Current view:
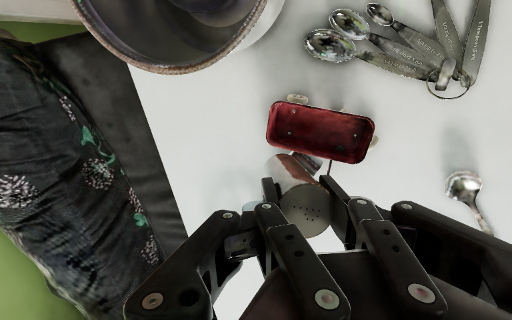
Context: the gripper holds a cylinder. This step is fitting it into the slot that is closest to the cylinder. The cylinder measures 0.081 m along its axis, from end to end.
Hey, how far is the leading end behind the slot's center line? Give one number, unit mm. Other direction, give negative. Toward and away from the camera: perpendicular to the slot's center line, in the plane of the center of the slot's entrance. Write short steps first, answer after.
Leading end at [281, 172], slot at [316, 133]
Gap along the axis ≈ 49.5 mm
Pushed straight in, it lands at [290, 150]
Its miss has a component of 23.8 px away from the viewer
Scale that way ≈ 0.95 px/mm
Offset = 23.8 / 0.95 = 25.1 mm
So: 25.1
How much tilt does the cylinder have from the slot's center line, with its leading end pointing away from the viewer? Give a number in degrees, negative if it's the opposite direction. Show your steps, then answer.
Leading end at [281, 172]
50 mm back along its center line: [294, 192]
If it were straight, that would be at [268, 205]
The difference has a component of 16.7 px toward the viewer
At about 1.23 px/mm, that's 16.7 / 1.23 = 13.6 mm
Its rear end leans asin(13.6 / 50) = 16° that way, so its leading end points away from the viewer
So: 16
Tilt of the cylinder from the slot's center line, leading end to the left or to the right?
Left
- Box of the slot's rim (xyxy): [266, 101, 375, 164]
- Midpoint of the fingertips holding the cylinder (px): [294, 189]
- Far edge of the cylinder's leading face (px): [277, 190]
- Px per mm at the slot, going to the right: 1.1
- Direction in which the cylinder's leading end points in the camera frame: [-0.07, -0.22, 0.97]
